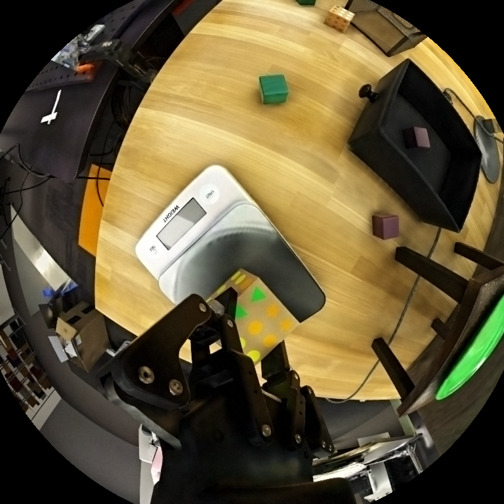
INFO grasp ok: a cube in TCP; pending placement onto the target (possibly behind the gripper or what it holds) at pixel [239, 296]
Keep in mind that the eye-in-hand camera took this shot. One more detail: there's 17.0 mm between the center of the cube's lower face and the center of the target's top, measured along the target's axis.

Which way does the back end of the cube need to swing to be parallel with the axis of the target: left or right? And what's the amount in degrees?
16 degrees left

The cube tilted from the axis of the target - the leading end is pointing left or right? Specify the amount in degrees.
16 degrees left

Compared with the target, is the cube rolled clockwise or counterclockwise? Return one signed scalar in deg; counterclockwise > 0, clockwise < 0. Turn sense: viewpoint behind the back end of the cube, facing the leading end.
0

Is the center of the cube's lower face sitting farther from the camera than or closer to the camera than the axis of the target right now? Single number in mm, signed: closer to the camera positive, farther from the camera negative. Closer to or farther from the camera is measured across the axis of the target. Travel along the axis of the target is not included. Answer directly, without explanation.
-1.3

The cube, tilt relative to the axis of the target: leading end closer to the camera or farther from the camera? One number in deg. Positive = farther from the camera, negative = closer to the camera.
+18

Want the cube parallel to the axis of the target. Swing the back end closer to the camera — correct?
No

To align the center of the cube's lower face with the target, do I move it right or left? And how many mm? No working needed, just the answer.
0.6 mm left
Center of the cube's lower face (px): [238, 305]
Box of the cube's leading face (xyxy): [200, 267, 274, 339]
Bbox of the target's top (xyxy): [152, 195, 331, 359]
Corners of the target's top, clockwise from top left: [152, 282], [248, 195], [331, 303], [235, 359]
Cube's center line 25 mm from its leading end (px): [245, 314]
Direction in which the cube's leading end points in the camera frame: [-0.29, -0.04, 0.96]
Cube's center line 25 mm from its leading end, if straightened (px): [236, 320]
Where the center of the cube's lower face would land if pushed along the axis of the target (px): [240, 297]
